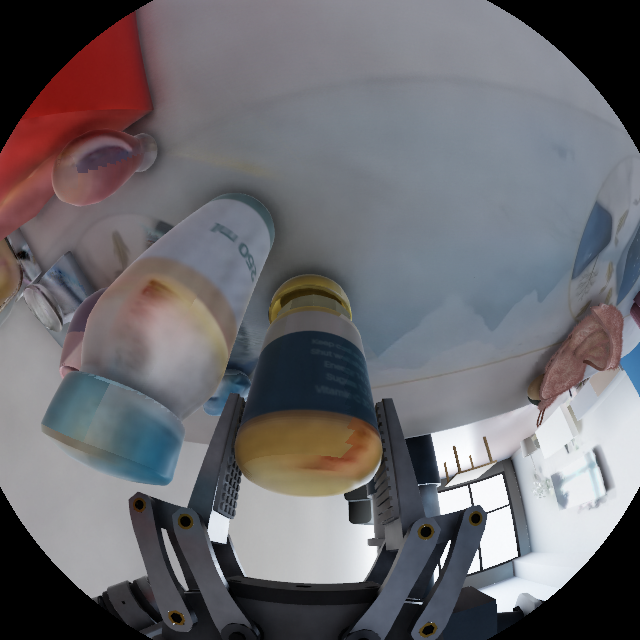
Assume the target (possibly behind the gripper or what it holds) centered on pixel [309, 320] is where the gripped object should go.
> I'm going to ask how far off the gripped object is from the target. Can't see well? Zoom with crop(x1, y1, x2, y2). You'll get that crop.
crop(130, 230, 480, 580)
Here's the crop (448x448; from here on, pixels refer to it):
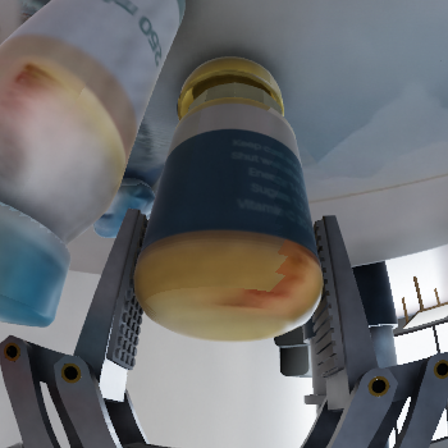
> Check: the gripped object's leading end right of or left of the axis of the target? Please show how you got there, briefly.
Leading end at (235,125), target at (229,115)
Gap along the axis ≈ 7.9 mm
Pushed straight in, it lands at (235,115)
Its miss has a component of 5.6 px right
Scale that way ≈ 1.77 px/mm
Offset = 5.6 / 1.77 = 3.2 mm
Answer: right
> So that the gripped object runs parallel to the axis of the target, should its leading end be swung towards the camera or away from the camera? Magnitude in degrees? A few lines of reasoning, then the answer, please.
If it were straight, the gripped object would be seen about 43° from end-on
It's seen about 36° from end-on
Its tail end leans 43 - 36 = 7° towards the camera, so its leading end points away from the camera
Answer: towards, 7°
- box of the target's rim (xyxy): [181, 75, 278, 149]
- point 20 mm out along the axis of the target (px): (228,141)
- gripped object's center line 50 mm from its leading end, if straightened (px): (231,202)
